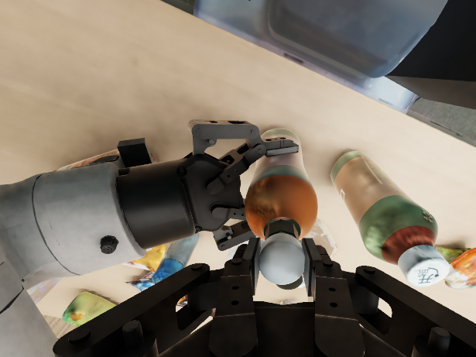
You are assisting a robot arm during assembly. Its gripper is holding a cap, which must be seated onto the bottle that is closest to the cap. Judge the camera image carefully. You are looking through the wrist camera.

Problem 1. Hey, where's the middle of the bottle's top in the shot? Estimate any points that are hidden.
(281, 244)
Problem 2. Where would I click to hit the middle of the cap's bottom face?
(281, 253)
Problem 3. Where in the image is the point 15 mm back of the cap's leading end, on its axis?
(282, 262)
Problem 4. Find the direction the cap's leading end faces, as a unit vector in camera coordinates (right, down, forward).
[0.02, -0.24, 0.97]
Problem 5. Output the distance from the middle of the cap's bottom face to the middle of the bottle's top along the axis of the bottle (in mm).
5.9 mm
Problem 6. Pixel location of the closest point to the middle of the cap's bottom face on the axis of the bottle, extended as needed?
(282, 249)
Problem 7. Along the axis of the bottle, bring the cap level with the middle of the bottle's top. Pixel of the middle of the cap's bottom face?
(281, 247)
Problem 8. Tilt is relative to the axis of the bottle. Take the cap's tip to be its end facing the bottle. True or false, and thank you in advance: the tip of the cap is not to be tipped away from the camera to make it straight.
True
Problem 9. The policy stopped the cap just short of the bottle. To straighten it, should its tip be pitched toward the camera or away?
Its tip should be pitched toward the camera.
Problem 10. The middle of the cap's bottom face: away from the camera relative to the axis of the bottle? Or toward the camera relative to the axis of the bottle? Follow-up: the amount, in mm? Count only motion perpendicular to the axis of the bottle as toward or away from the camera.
away, 3.3 mm
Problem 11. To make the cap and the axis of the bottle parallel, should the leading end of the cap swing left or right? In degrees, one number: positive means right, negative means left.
+0.1
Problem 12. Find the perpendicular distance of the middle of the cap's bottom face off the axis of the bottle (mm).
3.4 mm
